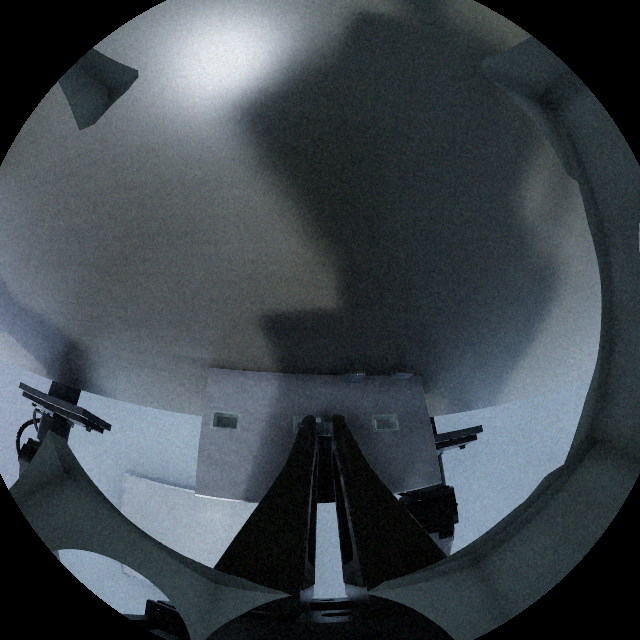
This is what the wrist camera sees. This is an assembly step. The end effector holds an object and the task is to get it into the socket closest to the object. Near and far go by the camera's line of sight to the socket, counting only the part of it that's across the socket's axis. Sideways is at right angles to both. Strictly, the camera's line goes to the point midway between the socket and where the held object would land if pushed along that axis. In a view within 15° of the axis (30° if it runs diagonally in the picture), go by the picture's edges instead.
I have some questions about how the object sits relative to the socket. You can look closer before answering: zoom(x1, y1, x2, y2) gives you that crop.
zoom(270, 380, 370, 480)
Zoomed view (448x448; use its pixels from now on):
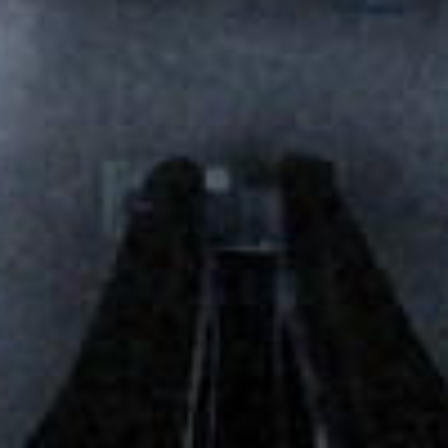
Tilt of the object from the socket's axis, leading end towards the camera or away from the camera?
Away
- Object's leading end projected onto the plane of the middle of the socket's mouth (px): [233, 230]
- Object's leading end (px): [239, 222]
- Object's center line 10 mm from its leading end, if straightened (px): [259, 198]
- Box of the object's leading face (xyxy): [188, 193, 291, 251]
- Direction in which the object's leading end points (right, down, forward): [0.00, 0.44, 0.90]
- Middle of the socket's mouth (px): [172, 202]
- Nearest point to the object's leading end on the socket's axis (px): [177, 194]
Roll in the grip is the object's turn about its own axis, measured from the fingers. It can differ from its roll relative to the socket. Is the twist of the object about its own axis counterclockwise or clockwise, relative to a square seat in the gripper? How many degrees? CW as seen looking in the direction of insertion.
2 degrees clockwise
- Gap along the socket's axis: 3.5 mm
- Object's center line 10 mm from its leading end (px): [241, 222]
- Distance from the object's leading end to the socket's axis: 6.9 mm
